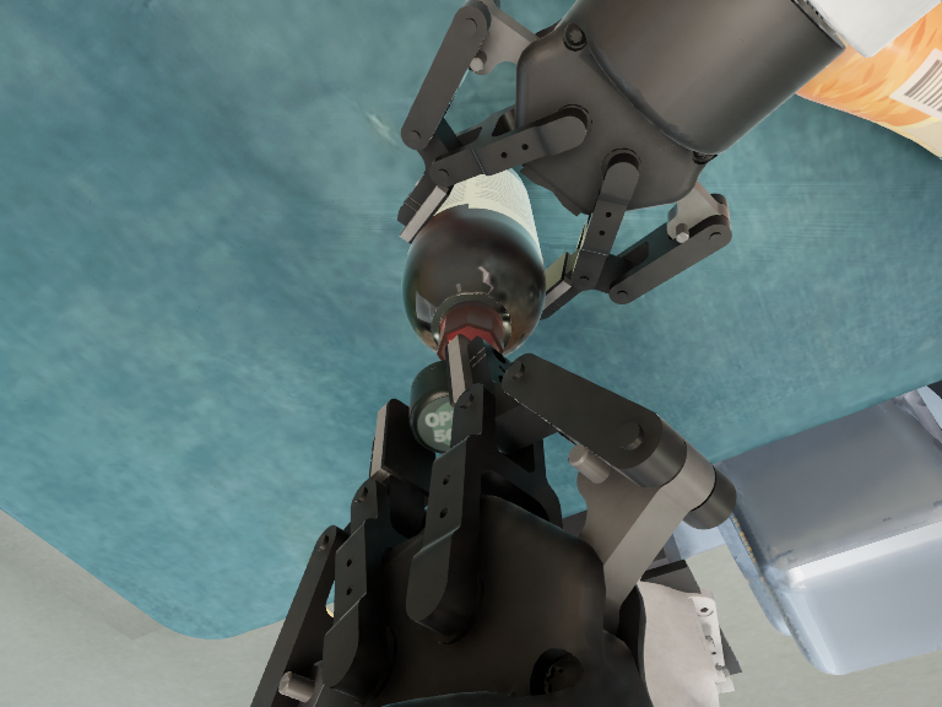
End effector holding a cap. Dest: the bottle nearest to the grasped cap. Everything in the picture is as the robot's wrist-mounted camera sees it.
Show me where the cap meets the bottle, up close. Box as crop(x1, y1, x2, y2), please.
crop(350, 250, 560, 460)
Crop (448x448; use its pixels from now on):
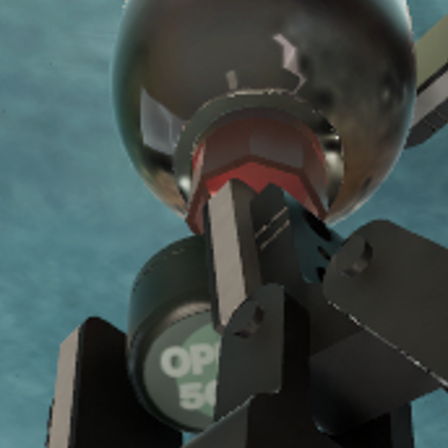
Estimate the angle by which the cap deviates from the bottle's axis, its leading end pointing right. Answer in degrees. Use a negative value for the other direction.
-6
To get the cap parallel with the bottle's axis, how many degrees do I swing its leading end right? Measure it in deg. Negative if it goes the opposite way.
6
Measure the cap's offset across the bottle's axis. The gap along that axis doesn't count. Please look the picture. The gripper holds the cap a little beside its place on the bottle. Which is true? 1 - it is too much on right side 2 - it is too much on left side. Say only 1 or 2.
2
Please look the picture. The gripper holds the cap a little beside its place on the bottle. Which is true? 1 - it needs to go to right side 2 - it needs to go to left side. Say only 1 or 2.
1
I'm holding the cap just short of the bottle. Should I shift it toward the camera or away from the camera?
I should shift it toward the camera.
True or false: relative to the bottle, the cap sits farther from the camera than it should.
True
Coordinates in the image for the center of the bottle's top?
(256, 217)
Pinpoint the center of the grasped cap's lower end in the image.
(213, 304)
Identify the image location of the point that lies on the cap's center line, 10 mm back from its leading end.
(216, 339)
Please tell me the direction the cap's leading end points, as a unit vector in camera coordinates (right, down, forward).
[-0.08, -0.51, 0.86]
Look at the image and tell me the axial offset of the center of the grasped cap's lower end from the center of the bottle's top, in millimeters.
8
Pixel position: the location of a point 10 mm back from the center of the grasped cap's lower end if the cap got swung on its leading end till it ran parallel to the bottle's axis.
(210, 339)
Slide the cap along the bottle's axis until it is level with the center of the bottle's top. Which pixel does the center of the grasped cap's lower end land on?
(216, 278)
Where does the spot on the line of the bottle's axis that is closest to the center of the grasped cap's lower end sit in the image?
(254, 242)
